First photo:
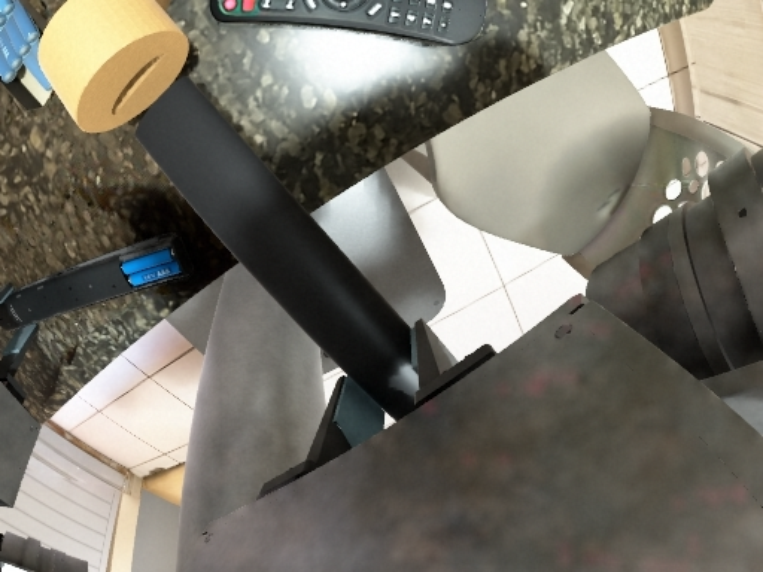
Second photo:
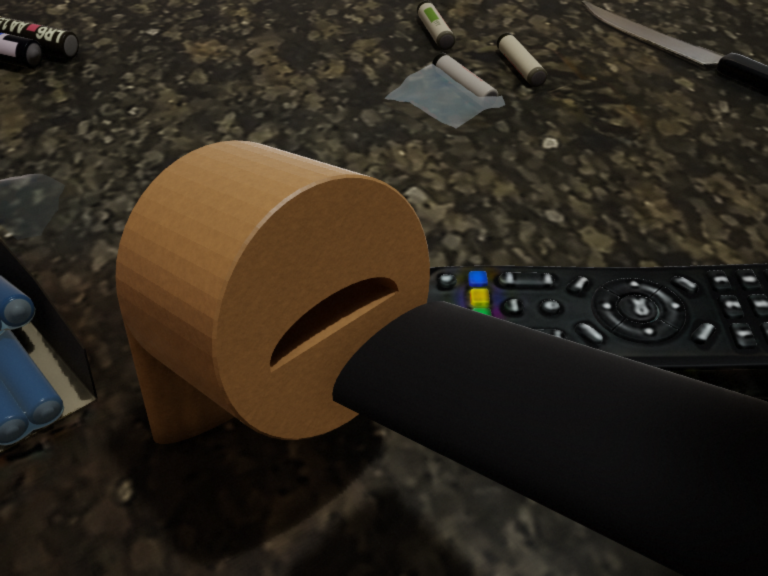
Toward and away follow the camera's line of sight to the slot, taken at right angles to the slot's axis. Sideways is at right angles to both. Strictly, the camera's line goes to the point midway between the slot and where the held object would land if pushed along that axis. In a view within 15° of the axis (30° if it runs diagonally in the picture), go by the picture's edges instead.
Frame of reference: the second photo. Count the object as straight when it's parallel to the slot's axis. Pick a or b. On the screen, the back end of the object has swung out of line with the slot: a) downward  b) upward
b
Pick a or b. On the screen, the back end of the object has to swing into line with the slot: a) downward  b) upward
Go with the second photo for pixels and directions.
a
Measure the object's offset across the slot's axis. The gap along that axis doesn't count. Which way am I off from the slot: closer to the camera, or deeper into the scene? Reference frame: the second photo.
Deeper into the scene.
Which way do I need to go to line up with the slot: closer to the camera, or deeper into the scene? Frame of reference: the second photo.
Closer to the camera.
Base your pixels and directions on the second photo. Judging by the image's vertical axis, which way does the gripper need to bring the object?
Down
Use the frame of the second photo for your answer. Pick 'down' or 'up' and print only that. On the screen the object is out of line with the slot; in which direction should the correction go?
down
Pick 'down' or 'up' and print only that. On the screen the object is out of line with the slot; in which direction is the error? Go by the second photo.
up
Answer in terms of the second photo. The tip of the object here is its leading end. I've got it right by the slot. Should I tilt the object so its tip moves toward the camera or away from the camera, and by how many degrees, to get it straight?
Tip toward the camera, 2°
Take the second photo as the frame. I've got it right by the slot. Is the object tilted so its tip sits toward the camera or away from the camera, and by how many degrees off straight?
Tip away from the camera, 2°
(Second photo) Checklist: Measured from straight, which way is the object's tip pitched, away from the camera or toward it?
The tip is pitched 2° away from the camera.
